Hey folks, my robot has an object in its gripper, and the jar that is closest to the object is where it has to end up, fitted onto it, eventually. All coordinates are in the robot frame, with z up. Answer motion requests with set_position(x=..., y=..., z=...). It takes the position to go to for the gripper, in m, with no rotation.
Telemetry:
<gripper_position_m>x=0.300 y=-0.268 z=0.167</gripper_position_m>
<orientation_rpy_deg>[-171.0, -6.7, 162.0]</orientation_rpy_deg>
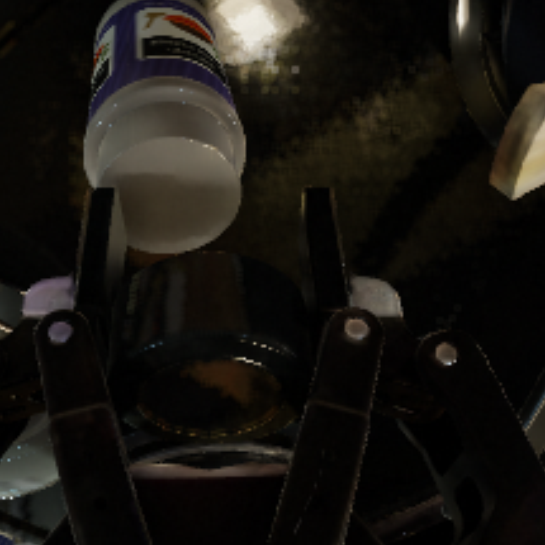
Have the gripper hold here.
set_position(x=0.300, y=-0.268, z=0.167)
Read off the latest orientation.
[-171.0, -6.7, 162.0]
